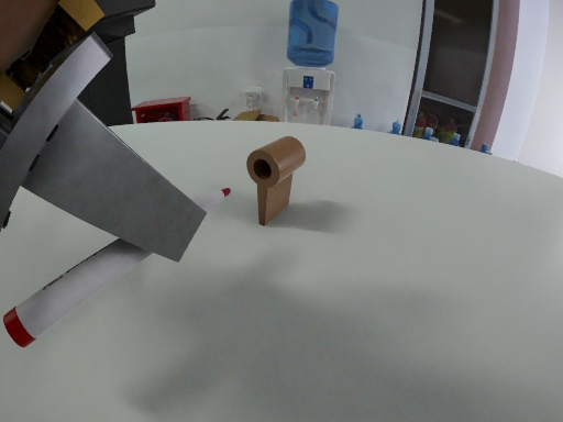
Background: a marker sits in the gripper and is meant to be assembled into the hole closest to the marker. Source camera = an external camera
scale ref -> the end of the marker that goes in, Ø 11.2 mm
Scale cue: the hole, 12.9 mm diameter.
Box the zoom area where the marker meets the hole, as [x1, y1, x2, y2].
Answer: [180, 110, 310, 240]
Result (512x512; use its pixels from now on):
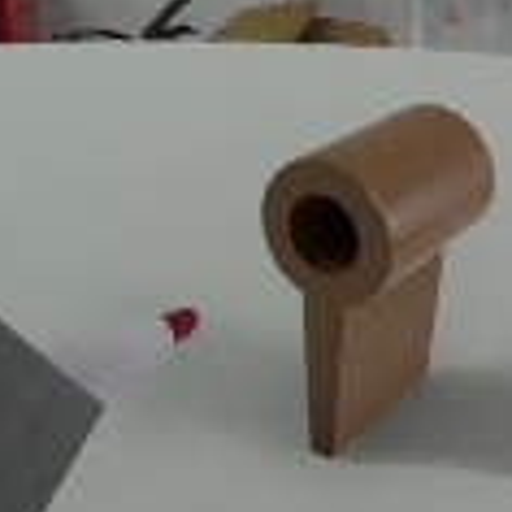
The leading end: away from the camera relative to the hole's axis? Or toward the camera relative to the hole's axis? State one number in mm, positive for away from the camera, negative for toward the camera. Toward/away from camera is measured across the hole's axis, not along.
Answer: +4.6
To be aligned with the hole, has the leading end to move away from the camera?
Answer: no
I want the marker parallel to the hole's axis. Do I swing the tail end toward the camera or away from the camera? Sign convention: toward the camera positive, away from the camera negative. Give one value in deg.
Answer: -2
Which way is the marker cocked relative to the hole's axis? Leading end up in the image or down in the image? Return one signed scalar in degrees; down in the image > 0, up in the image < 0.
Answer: +2
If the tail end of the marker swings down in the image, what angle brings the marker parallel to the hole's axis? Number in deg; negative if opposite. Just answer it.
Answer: +2
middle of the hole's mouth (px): (323, 235)
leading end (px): (196, 314)
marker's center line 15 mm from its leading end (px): (116, 360)
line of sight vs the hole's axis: 43 deg
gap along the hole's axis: 24.4 mm
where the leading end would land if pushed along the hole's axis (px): (304, 247)
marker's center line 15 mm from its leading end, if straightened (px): (117, 364)
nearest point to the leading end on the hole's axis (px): (214, 302)
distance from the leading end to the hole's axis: 4.6 mm
